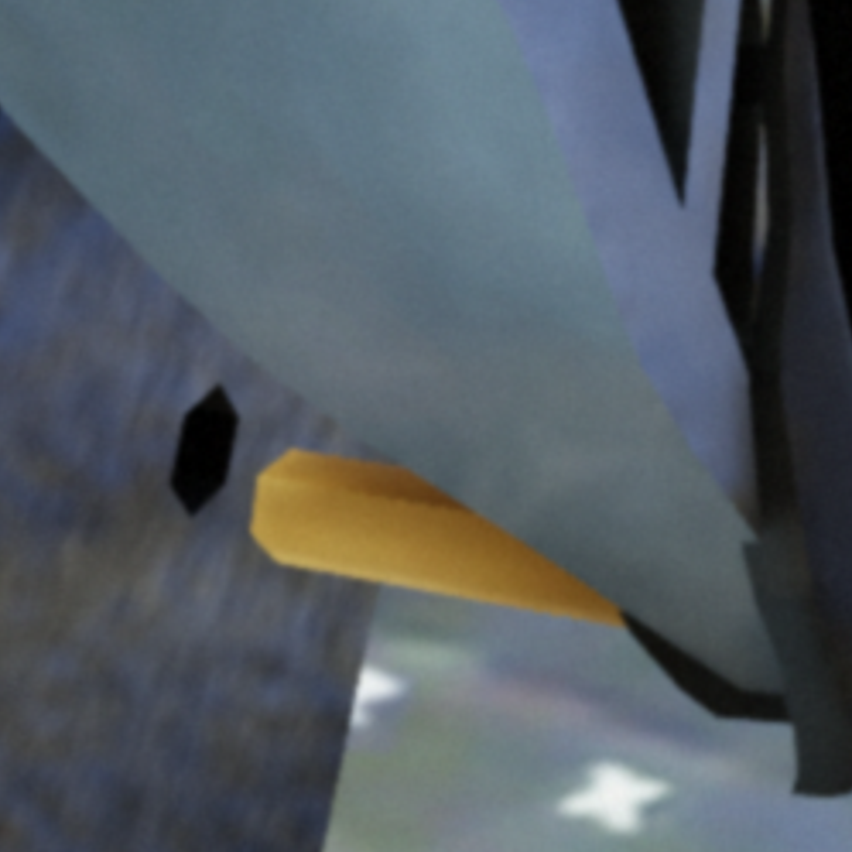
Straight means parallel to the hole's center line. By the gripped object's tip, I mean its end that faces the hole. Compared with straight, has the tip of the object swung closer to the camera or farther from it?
farther
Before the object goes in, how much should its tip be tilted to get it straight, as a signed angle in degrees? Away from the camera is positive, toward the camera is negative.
-11°
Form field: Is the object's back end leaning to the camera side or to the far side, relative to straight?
The back end leans 11° to the camera side.
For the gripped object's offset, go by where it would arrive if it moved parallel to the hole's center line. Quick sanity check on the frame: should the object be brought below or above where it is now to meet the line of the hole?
Above
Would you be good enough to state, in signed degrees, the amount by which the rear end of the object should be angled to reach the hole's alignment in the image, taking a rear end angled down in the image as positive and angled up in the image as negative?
+4°
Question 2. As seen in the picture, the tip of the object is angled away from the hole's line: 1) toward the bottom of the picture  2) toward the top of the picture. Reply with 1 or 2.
1
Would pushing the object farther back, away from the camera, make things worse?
Yes
